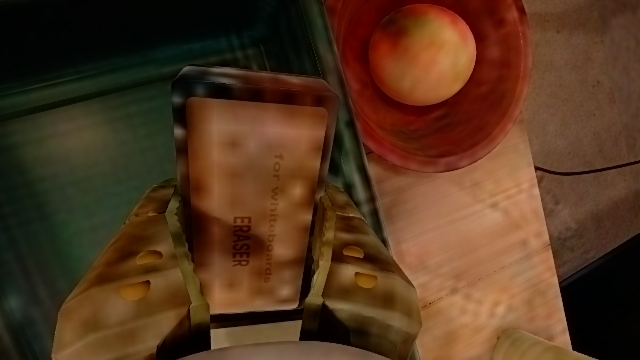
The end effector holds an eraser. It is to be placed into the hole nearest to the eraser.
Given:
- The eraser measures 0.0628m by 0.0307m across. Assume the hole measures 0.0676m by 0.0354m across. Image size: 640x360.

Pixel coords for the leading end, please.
(248, 291)
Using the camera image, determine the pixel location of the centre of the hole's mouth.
(250, 294)
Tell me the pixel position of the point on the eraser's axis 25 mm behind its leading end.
(250, 259)
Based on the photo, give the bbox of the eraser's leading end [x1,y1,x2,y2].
[189, 271, 303, 317]
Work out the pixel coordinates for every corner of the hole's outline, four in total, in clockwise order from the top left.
(193, 279), (298, 273), (311, 309), (188, 321)
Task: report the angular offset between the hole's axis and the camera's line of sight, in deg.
50.9
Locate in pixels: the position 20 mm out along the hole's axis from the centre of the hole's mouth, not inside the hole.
(252, 266)
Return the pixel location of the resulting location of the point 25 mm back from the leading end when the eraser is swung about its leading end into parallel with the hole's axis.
(250, 255)
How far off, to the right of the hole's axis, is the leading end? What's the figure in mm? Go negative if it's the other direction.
-1.4
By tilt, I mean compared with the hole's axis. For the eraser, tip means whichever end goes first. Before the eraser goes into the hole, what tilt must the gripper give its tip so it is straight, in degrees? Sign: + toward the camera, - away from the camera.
+8.7°
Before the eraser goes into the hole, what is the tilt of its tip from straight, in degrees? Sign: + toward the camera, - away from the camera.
-8.7°
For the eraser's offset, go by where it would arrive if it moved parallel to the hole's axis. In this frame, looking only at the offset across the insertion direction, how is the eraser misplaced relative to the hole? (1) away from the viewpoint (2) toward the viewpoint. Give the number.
2
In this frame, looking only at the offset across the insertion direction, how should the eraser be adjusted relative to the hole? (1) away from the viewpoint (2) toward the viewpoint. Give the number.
1
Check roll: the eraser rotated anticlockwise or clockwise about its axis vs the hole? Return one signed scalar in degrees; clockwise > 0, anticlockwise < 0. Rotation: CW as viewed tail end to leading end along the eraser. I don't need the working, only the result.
3.3
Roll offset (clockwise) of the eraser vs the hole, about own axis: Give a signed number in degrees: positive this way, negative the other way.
3.3
